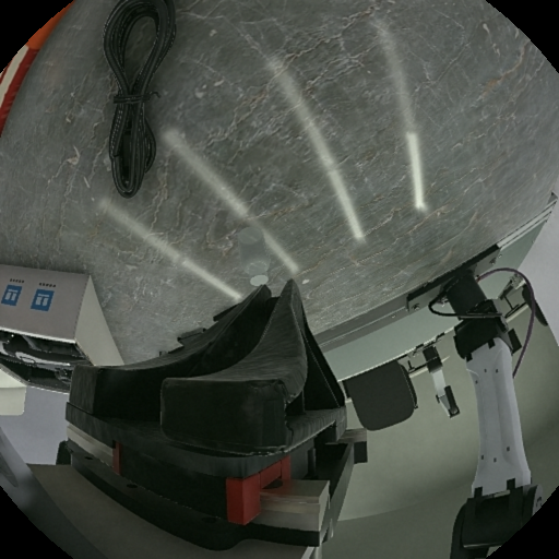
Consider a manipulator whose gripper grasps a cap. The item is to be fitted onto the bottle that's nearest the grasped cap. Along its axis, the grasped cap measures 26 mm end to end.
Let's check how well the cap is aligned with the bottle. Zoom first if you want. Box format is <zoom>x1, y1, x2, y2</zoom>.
<zoom>220, 240, 330, 350</zoom>
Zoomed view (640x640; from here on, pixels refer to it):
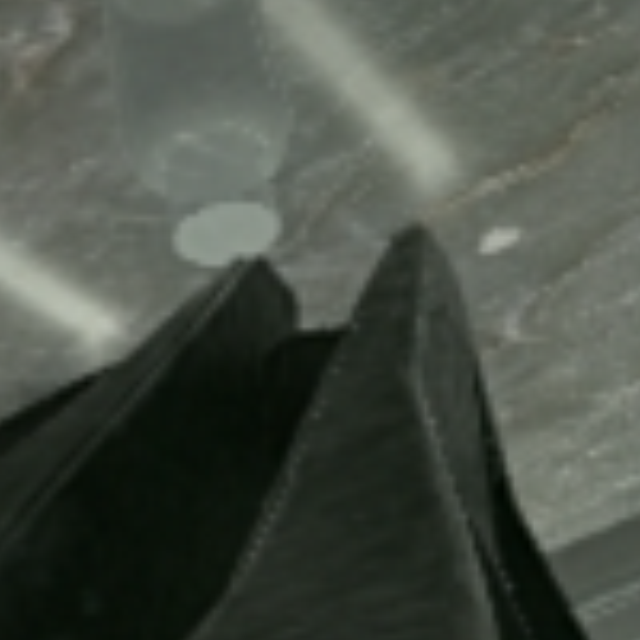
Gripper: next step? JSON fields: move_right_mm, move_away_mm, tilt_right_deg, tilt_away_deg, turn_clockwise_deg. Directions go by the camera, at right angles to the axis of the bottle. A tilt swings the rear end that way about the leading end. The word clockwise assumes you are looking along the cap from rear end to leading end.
{"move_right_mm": -8.8, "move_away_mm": 1.2, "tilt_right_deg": 10, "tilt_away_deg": -7, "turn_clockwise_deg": 0}
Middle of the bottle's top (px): [226, 234]
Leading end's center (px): [339, 354]
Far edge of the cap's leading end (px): [344, 382]
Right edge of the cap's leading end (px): [414, 350]
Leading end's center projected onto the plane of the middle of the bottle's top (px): [303, 211]
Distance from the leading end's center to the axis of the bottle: 8.9 mm
